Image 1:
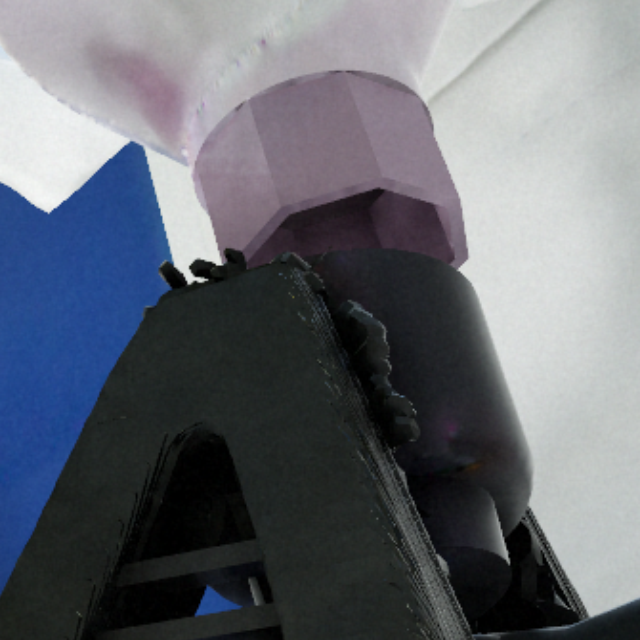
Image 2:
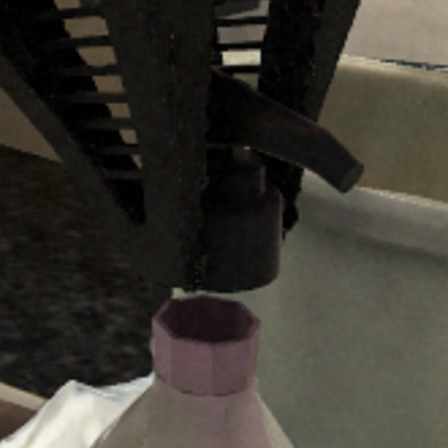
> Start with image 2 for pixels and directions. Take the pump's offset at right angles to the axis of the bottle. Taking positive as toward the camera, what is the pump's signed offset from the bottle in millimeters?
-7.0 mm
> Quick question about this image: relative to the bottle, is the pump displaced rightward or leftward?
It's displaced rightward.
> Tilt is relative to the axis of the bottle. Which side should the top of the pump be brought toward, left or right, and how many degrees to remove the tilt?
Right, 2°
